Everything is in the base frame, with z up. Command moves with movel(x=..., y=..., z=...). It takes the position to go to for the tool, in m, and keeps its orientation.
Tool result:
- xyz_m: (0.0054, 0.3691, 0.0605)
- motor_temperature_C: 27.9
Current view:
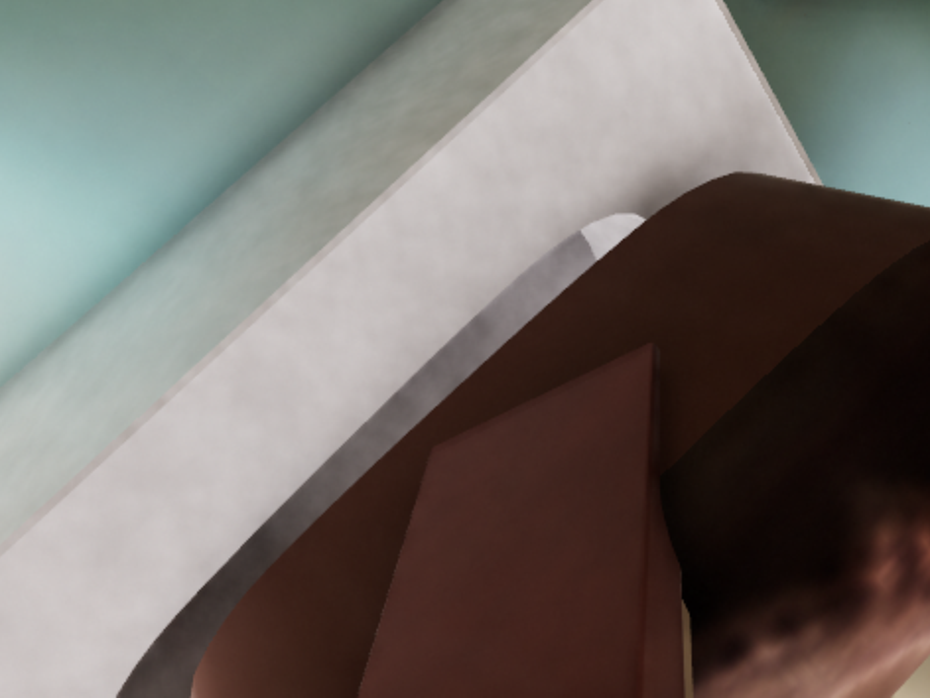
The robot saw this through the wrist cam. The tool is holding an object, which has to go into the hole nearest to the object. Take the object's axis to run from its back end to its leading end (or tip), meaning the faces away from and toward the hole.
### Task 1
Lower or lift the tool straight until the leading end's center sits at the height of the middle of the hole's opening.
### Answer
movel(x=0.0054, y=0.3691, z=0.0492)
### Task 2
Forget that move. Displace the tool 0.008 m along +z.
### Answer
movel(x=0.0054, y=0.3691, z=0.0685)
